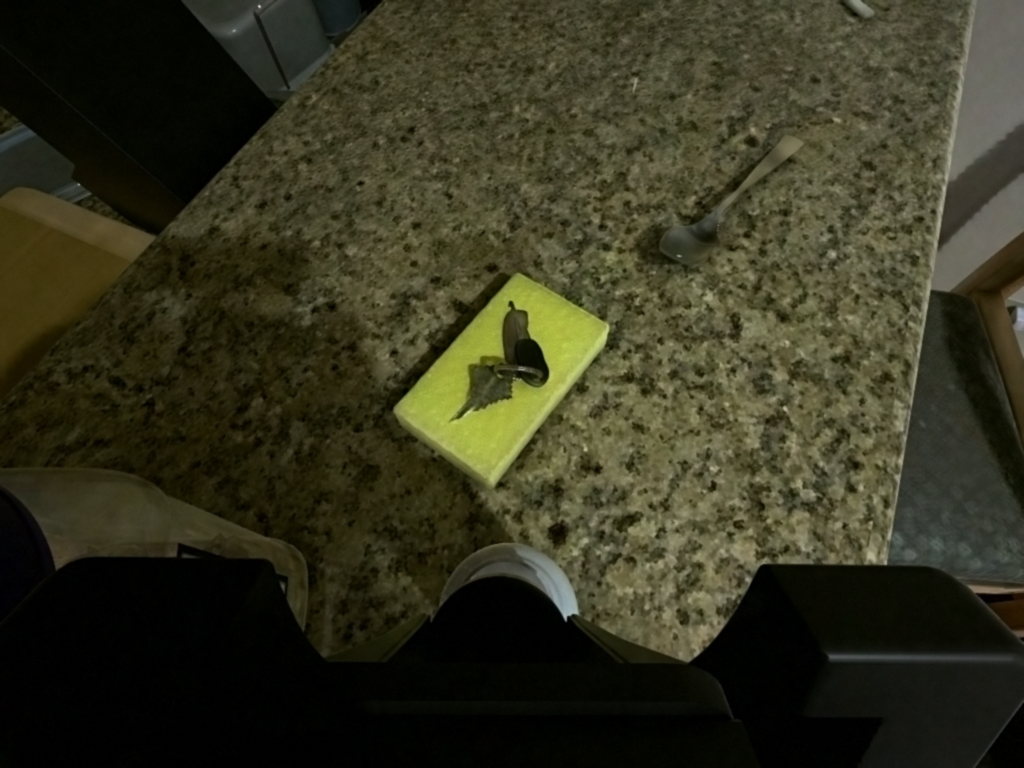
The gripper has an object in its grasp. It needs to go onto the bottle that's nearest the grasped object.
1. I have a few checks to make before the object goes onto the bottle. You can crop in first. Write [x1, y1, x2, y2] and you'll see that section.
[370, 468, 670, 768]
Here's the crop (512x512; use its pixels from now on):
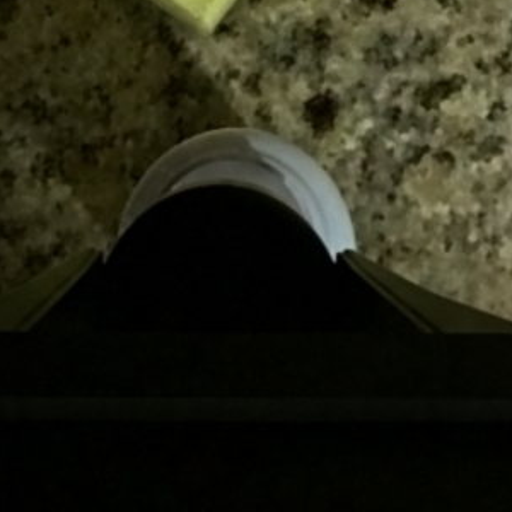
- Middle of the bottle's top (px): (229, 242)
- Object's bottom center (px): (219, 301)
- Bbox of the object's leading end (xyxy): [102, 178, 336, 432]
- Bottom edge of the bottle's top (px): (228, 340)
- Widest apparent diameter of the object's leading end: 255 px
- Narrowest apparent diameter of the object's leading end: 233 px
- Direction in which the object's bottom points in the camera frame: [-0.02, 0.24, 0.97]
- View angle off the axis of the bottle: 5°

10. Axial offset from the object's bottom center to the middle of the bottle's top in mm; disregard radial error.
Hard to tell when looking along the axis: about 0 to 17 mm. A look from the side would settle it.
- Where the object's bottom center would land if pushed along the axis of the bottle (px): (222, 302)
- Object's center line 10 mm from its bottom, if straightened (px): (215, 300)

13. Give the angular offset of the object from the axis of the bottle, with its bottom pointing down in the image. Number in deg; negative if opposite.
-13

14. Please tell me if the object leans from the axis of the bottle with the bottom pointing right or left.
Left

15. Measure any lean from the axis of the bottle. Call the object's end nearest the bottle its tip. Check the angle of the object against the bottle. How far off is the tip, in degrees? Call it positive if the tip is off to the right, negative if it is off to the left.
-3°

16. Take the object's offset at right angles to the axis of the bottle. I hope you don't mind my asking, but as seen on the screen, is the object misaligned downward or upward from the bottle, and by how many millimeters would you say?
Downward, 10 mm

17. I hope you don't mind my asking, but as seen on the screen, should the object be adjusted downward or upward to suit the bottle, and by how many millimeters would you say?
Upward, 10 mm

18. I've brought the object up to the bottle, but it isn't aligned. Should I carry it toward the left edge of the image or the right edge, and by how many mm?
The right edge, 1 mm
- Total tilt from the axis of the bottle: 13°
